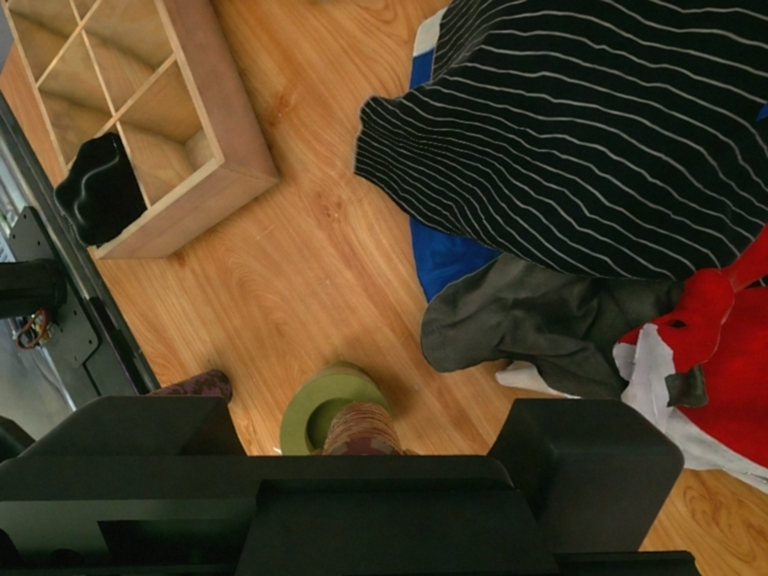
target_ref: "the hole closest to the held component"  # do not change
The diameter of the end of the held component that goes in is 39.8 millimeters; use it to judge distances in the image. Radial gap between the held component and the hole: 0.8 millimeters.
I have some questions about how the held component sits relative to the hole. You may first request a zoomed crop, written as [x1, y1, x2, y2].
[290, 350, 470, 530]
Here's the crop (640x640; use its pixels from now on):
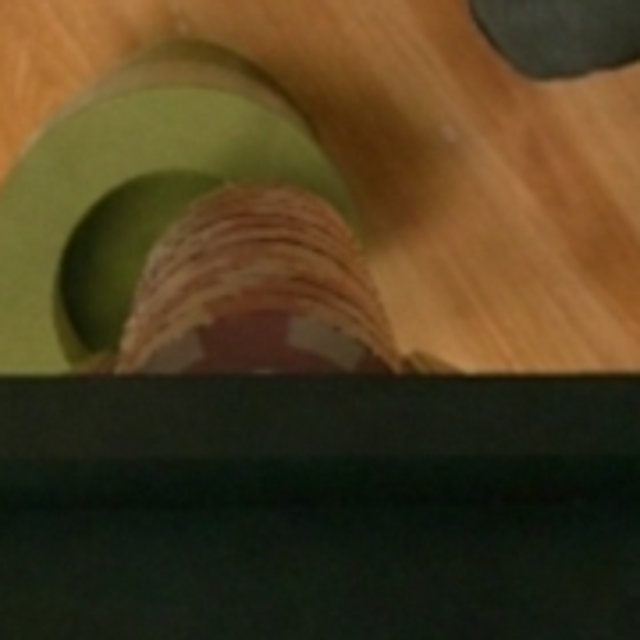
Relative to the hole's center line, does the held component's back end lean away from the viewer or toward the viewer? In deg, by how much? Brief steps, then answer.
If it were straight, the held component would be seen about 19° from end-on
It's seen about 17° from end-on
Its back end leans 19 - 17 = 2° toward the viewer, so its leading end points away from the viewer
=> Toward, 2°
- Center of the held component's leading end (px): (256, 301)
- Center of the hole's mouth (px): (171, 290)
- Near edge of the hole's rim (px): (155, 170)
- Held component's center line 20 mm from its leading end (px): (257, 345)
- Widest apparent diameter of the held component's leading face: 247 px
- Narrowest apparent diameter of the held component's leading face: 230 px
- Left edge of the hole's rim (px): (51, 316)
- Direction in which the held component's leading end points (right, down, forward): [-0.08, 0.15, 0.99]
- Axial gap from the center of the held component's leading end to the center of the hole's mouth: 9.0 mm
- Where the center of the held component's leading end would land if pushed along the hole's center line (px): (251, 284)
